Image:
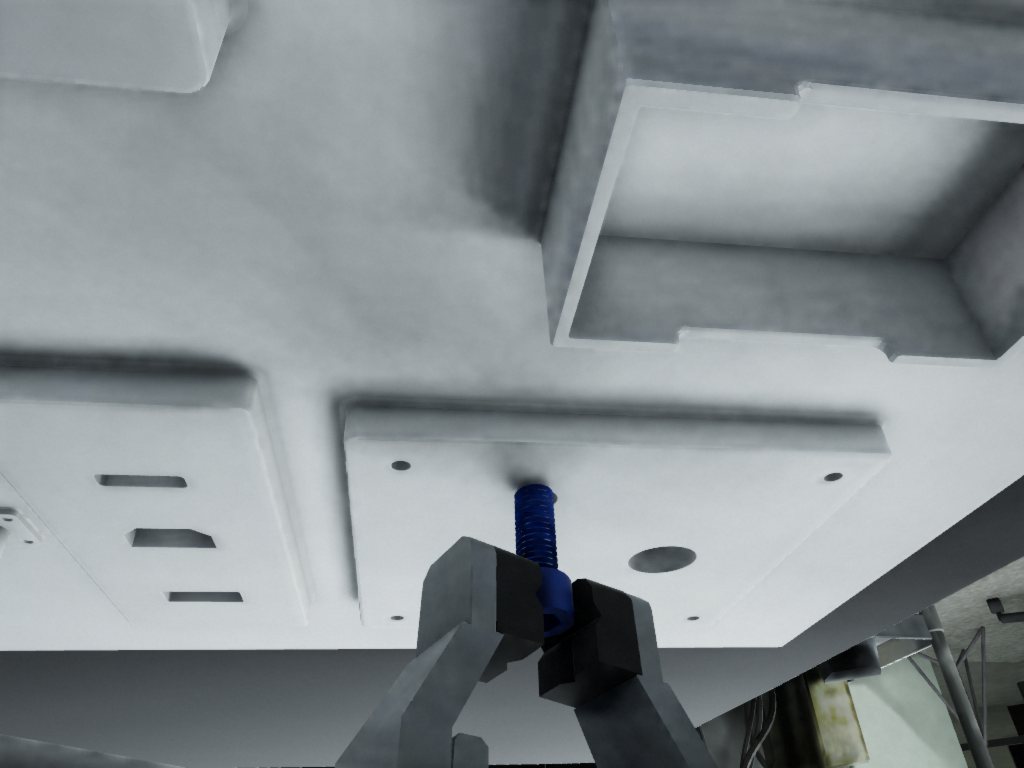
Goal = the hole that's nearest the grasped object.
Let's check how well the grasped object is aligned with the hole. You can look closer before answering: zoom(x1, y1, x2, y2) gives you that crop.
zoom(420, 440, 640, 660)
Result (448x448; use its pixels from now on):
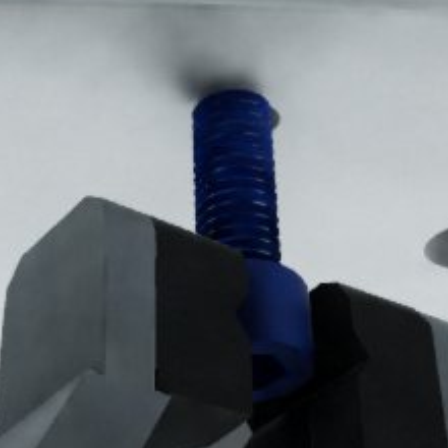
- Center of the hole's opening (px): (237, 122)
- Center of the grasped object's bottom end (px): (231, 110)
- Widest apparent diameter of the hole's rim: 84 px
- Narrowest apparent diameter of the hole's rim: 38 px
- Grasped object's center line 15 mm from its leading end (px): (237, 241)
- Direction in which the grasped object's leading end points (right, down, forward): [-0.02, -0.72, 0.69]
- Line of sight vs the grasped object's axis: 55 degrees
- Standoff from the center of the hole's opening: 1.5 mm
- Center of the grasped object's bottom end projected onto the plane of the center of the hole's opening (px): (230, 97)

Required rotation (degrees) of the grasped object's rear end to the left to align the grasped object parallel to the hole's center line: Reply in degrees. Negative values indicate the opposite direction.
-1

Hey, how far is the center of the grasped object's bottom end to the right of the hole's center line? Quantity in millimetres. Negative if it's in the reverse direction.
-0.5

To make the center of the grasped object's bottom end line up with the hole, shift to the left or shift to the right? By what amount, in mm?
0.5 mm right

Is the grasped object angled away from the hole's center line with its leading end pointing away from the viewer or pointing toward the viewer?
Away

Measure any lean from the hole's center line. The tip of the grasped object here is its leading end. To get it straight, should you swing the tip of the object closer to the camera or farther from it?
closer

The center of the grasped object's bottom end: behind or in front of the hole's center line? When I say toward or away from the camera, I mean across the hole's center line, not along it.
In front

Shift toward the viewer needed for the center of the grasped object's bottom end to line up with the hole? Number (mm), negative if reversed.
-5.6
